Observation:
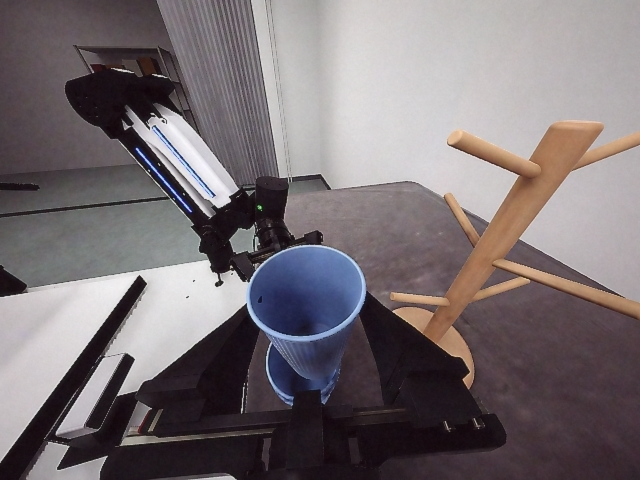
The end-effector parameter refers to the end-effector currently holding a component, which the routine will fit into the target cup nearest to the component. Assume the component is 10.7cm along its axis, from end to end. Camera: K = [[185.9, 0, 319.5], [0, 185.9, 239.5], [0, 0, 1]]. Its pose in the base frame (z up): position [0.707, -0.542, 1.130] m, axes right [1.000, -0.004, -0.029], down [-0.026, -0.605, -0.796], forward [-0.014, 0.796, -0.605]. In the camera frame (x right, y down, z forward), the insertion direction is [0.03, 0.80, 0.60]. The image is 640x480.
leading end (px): (315, 348)
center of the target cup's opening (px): (303, 352)
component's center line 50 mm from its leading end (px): (312, 323)
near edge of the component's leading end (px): (320, 379)
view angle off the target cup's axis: 22 degrees
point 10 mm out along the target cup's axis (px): (303, 348)
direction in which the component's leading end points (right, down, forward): [0.05, 0.80, 0.60]
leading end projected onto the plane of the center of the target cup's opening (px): (316, 354)
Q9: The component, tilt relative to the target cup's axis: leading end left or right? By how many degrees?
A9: right, 1 degree
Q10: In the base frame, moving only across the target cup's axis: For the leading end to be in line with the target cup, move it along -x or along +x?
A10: -x
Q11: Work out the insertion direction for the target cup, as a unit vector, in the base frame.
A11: [0.00, 0.00, -1.00]
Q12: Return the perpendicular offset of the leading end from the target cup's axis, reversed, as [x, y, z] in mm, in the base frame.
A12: [-13.6, 1.6, 0.0]
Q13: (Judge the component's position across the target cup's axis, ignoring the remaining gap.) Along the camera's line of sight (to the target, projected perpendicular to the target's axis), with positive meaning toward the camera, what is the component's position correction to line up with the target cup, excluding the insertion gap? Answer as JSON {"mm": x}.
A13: {"mm": -4.2}
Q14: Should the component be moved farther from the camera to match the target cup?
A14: Yes
